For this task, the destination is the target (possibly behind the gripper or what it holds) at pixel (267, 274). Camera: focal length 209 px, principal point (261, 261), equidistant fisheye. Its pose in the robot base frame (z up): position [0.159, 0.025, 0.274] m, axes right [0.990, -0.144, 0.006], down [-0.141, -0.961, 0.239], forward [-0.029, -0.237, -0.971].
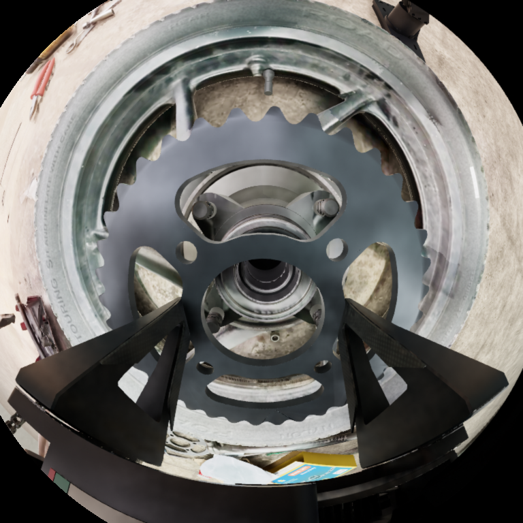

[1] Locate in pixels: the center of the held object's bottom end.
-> (262, 314)

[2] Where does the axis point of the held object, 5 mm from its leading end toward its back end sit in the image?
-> (262, 319)

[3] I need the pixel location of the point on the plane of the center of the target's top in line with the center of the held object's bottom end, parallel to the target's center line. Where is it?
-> (262, 307)

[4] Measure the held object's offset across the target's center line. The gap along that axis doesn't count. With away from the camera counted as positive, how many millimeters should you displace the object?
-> -18.2 mm

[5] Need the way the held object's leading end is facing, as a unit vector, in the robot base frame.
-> [0.02, 0.01, -1.00]

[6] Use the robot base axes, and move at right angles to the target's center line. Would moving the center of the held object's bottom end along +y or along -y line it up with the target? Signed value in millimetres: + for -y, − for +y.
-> -17.9

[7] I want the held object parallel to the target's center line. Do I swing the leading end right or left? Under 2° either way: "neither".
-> neither

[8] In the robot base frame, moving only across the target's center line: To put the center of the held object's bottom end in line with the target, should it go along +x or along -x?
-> +x

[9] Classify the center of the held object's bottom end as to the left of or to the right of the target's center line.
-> left

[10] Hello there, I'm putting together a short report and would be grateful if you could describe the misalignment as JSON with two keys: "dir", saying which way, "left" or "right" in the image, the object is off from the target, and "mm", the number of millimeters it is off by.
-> {"dir": "left", "mm": 3.5}
